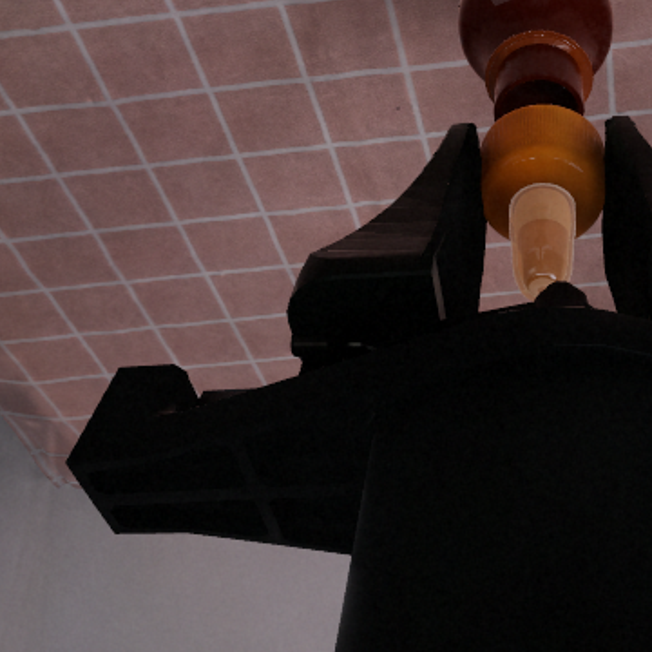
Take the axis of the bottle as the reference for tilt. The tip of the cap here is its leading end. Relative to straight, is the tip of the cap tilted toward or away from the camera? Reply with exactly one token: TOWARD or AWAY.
AWAY
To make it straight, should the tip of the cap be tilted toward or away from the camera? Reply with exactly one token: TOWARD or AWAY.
TOWARD
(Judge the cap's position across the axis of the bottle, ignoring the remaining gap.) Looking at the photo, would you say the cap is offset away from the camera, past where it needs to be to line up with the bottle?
Yes
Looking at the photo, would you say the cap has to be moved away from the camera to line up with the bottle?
No
